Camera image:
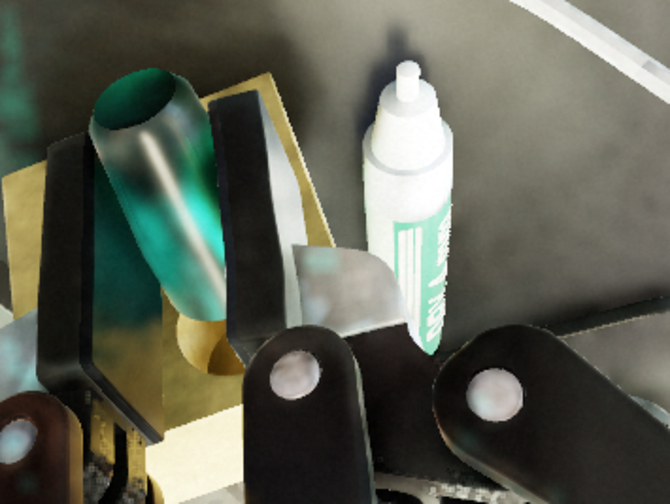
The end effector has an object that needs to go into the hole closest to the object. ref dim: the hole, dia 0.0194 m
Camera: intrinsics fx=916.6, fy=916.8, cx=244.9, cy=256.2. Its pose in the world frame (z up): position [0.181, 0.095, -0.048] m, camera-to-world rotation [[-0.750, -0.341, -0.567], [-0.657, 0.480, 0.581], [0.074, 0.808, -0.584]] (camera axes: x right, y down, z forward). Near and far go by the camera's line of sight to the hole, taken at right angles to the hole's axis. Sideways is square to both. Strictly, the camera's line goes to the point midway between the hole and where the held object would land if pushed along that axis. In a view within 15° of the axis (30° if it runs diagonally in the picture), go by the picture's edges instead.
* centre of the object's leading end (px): (223, 272)
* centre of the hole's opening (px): (235, 320)
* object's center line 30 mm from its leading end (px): (141, 124)
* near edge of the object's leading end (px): (246, 310)
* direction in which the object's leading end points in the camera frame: [0.33, 0.63, 0.70]
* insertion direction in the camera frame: [0.29, 0.54, 0.79]
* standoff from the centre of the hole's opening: 10.0 mm
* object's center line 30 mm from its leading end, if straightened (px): (148, 143)
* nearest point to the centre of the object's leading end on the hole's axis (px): (215, 287)
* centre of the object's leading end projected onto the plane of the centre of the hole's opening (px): (242, 306)
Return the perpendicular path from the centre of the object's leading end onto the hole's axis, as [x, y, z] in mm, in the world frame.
[0.7, 1.1, 2.2]
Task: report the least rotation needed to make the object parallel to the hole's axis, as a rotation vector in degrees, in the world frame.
[-4, -6, -2]
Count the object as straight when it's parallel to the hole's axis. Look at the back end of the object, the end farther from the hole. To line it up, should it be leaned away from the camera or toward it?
Toward it
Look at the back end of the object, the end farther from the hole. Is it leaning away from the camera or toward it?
Away
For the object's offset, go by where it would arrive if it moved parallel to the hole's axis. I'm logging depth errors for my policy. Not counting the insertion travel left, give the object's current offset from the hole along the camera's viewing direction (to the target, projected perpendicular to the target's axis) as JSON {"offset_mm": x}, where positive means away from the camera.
{"offset_mm": 1.6}
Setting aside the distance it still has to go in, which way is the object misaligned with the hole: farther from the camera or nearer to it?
Farther
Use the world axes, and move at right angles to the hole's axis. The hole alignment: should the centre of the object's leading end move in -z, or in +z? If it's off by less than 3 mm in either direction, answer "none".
none
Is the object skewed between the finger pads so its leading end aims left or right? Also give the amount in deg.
right, 1°
